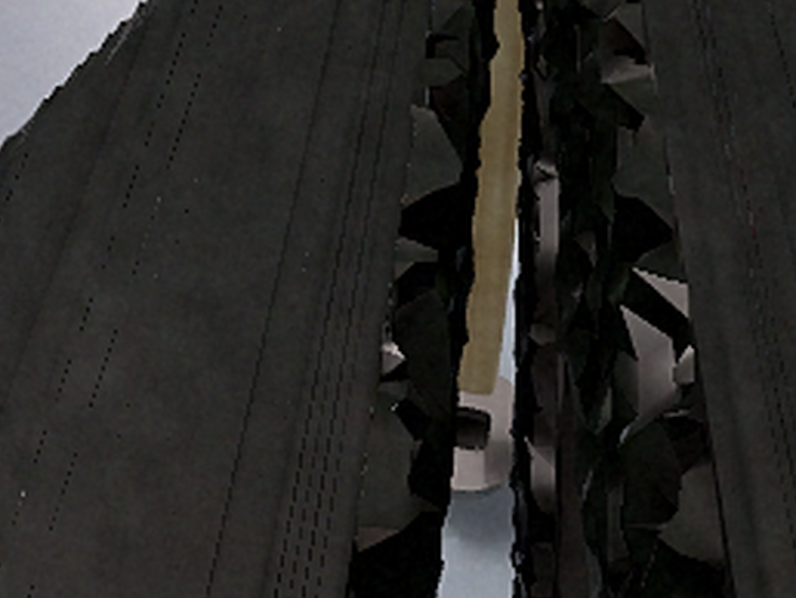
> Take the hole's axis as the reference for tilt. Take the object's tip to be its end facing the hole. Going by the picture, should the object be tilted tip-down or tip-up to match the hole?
tip-up

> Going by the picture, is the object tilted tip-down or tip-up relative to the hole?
tip-down

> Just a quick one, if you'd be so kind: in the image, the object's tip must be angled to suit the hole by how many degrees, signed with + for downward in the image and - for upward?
-7.0°

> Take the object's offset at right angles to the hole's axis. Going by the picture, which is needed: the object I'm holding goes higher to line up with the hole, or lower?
lower
